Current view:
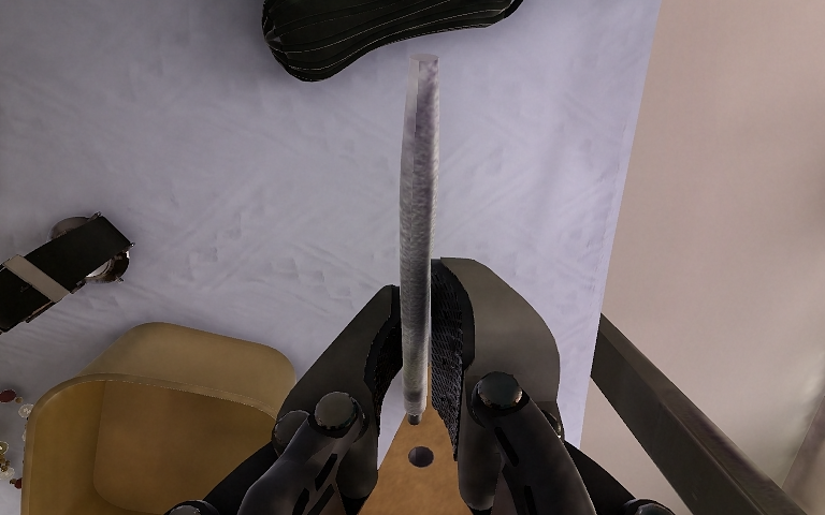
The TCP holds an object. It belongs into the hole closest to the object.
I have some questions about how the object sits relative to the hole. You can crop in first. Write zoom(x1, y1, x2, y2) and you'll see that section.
zoom(360, 360, 510, 510)
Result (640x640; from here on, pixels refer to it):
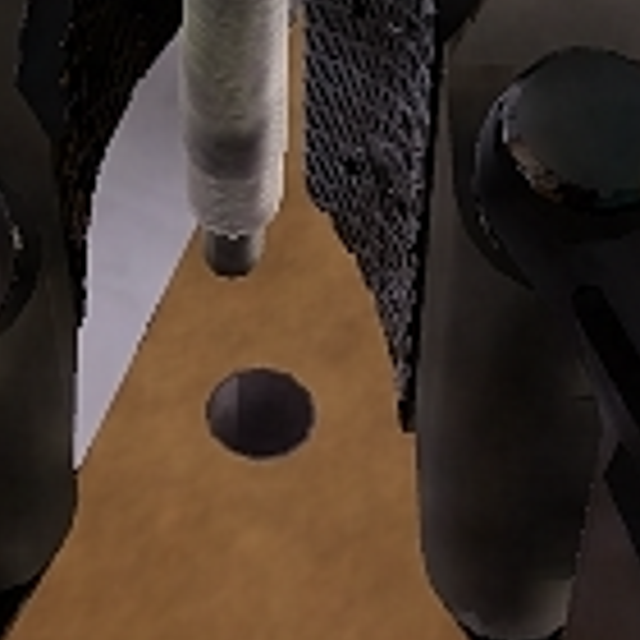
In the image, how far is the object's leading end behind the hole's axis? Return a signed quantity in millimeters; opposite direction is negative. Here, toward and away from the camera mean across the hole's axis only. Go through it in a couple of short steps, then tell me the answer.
Leading end at [231, 250], hole at [260, 412]
Gap along the axis ≈ 14.7 mm
Pushed straight in, it lands at [230, 360]
Its miss has a component of 51.9 px away from the viewer
Scale that way ≈ 8.16 px/mm
Offset = 51.9 / 8.16 = 6.4 mm
Final answer: 6.4
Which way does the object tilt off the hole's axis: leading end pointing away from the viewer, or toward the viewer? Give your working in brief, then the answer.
Leading end at [231, 250]
30 mm back along its center line: [236, 73]
If it were straight, that would be at [234, 0]
The difference has a component of 60.9 px toward the viewer
At about 7.08 px/mm, that's 60.9 / 7.08 = 8.6 mm
Its back end leans asin(8.6 / 30) = 17° that way, so its leading end points away from the viewer
Final answer: Away
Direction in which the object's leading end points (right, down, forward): [-0.01, 0.77, 0.64]
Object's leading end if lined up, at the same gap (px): [263, 300]
